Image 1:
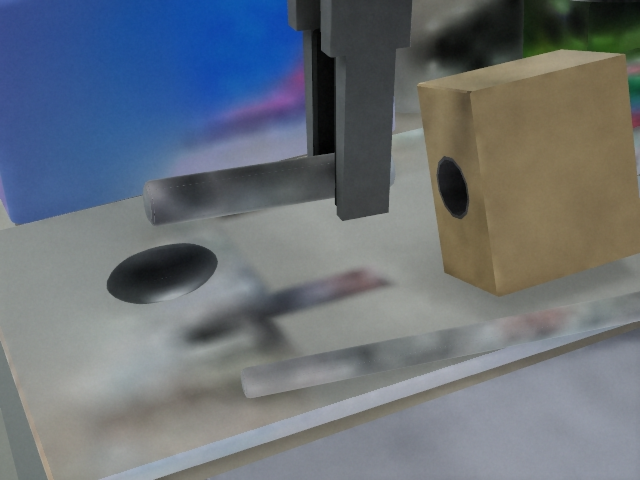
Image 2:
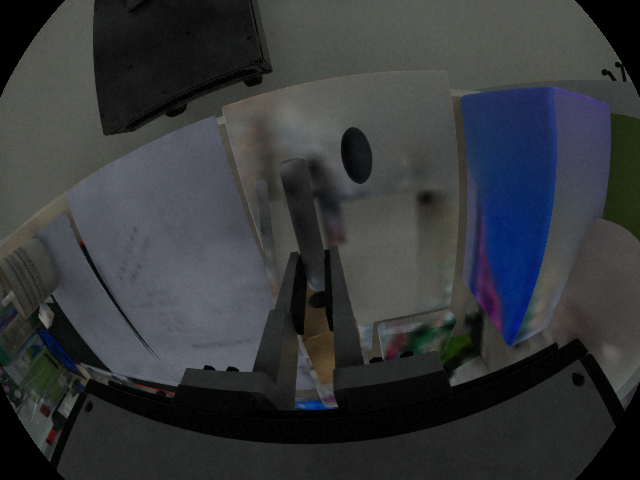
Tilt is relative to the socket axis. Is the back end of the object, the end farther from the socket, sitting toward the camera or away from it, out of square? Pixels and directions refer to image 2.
Toward the camera
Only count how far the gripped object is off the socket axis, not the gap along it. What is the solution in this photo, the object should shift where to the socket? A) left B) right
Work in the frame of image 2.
A
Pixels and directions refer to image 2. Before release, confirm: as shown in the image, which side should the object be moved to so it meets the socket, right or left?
Left
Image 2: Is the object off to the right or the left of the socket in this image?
The right
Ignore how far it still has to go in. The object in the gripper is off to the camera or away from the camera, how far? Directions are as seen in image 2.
To the camera, 10.3 mm.
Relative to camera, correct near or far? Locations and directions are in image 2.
Far
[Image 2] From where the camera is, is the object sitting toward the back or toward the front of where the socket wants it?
front
